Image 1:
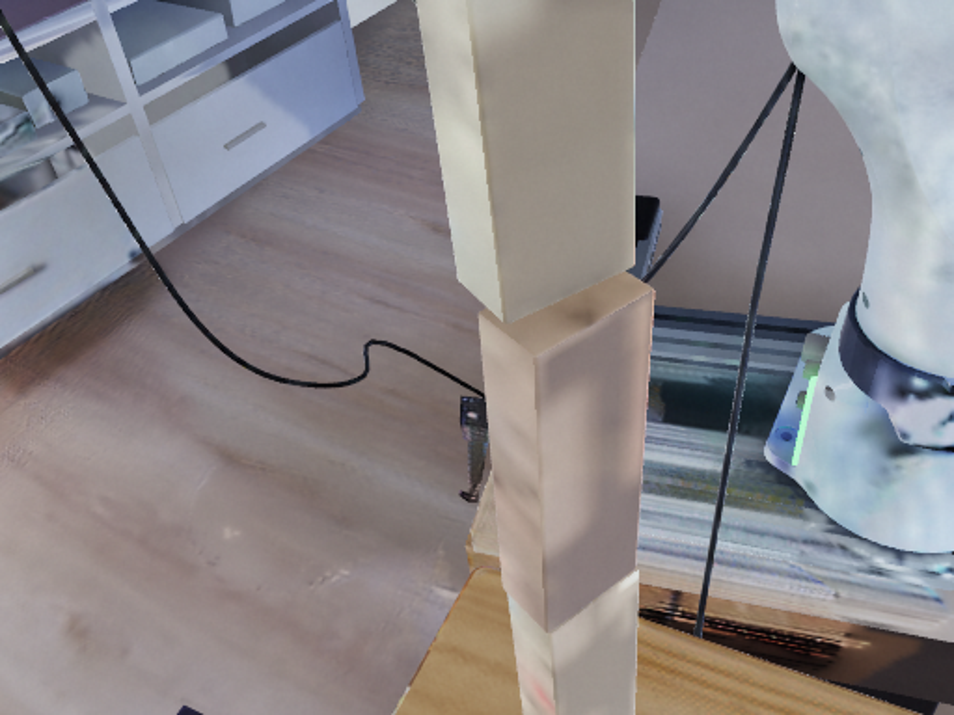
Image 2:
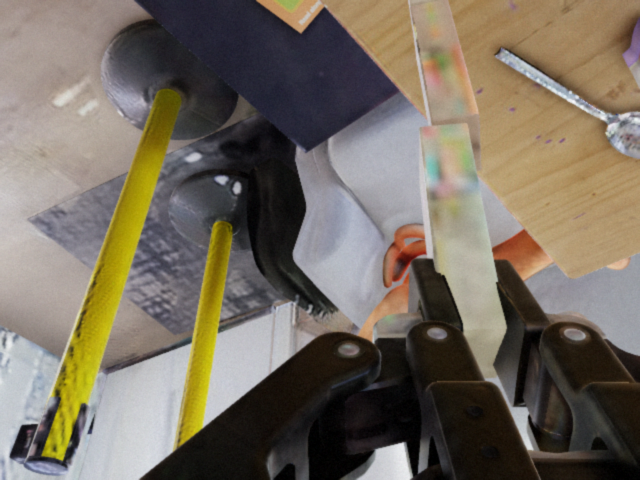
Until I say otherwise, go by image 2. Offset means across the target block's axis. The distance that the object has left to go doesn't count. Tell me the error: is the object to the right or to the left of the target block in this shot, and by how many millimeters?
To the left, 5.2 millimeters
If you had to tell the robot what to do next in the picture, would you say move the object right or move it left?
I'd say move it right.
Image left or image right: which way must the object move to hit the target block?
Image right
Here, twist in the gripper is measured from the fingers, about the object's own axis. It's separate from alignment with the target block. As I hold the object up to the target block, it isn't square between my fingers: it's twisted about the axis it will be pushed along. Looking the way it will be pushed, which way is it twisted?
Counterclockwise
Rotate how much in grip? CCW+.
-7°
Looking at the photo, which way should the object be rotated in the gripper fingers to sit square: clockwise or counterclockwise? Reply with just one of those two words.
clockwise
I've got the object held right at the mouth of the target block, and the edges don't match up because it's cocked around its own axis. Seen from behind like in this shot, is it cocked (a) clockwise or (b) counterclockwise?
a
